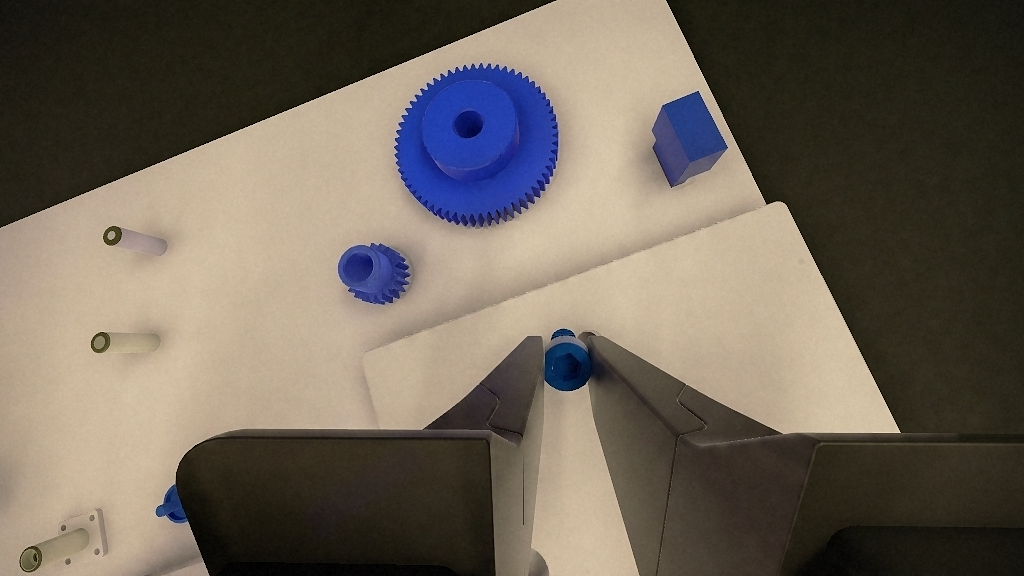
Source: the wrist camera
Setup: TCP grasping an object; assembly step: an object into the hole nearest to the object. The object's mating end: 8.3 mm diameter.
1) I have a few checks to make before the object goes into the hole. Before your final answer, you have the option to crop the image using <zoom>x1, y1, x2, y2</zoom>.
<zoom>500, 280, 650, 430</zoom>
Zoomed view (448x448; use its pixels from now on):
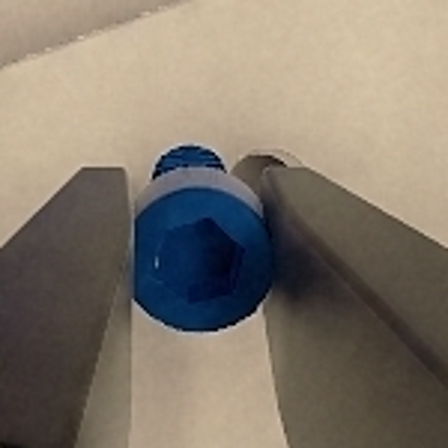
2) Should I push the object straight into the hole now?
Not yet. Swing the object's rear end 15 degrees up in the image, pivoting on its leading end. Move the object 9 mm right and 1 mm down in the image. Then slide it straight in.
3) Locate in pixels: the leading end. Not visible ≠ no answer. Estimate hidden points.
[189, 181]
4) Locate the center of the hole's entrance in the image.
[269, 191]
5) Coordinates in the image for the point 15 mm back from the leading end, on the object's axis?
[195, 220]
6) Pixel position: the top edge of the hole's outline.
[267, 148]
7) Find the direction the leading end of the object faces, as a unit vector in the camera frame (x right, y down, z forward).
[0.09, -0.11, 0.99]
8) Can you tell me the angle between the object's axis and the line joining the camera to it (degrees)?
14
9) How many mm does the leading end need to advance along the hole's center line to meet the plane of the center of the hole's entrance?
Can't tell exactly from nearly end-on: probably 0 to 8 mm. A side view would settle it.
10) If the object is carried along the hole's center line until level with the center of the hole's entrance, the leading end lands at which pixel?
[189, 182]
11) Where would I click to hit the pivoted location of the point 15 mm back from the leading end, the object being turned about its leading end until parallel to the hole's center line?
[191, 179]
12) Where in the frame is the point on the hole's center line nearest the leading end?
[272, 190]
